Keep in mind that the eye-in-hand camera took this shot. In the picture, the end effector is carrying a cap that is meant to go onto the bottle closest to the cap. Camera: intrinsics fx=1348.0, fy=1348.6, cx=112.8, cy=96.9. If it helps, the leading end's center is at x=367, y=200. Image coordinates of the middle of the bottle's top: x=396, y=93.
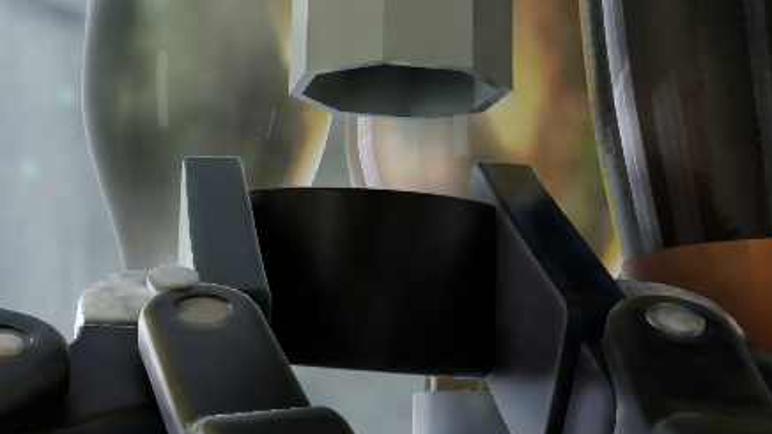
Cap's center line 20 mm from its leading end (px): x=360, y=369
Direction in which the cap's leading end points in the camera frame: [0.07, -0.98, 0.16]
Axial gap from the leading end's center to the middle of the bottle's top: 11 mm
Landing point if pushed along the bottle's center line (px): x=368, y=109

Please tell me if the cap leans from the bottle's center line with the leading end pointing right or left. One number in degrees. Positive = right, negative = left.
1

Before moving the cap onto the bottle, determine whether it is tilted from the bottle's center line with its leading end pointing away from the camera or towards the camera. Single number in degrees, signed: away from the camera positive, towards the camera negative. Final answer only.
-5

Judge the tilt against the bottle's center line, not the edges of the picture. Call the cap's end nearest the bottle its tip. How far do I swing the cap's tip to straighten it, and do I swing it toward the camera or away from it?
5°, away from the camera

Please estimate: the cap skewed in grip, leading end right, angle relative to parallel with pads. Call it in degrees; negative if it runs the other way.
2

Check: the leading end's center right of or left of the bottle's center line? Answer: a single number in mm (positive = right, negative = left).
-3

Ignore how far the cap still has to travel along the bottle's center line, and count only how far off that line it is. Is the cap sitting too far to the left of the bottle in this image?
Yes

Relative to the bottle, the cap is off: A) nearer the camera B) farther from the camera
B

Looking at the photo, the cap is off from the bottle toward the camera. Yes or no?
No
